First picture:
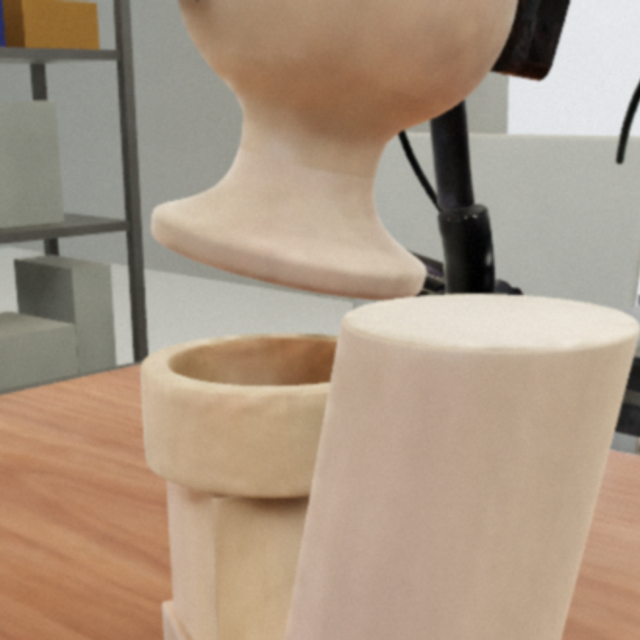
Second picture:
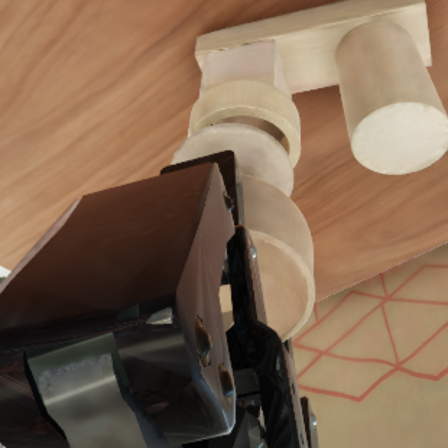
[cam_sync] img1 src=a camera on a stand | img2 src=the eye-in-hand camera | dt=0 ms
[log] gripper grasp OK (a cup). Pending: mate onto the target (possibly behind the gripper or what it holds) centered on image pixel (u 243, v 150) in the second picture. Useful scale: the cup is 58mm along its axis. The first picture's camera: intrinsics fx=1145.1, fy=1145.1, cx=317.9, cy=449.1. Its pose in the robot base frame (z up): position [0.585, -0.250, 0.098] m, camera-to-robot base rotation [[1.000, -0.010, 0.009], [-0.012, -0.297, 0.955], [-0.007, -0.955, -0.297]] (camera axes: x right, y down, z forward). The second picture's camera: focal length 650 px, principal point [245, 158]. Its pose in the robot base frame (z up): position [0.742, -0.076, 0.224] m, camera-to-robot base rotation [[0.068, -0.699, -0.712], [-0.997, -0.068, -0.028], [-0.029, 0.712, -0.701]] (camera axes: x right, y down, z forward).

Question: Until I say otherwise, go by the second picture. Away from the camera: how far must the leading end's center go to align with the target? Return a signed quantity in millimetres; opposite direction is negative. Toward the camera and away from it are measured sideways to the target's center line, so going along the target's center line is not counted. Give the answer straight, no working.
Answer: 1.8
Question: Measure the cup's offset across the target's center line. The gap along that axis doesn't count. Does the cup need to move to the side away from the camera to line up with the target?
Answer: Yes
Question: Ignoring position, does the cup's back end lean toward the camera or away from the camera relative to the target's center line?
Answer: Toward
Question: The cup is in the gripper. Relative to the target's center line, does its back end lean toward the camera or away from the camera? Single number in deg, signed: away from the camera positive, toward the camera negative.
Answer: -13
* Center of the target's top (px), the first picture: [276, 359]
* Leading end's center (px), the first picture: [286, 263]
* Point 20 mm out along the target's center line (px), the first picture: [273, 224]
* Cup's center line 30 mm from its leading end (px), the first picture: [330, 58]
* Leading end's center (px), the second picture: [231, 174]
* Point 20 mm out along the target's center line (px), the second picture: [241, 192]
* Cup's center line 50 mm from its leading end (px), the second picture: [228, 277]
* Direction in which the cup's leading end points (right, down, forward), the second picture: [0.00, -0.54, 0.84]
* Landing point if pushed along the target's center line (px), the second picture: [233, 146]
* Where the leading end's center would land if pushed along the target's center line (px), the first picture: [287, 353]
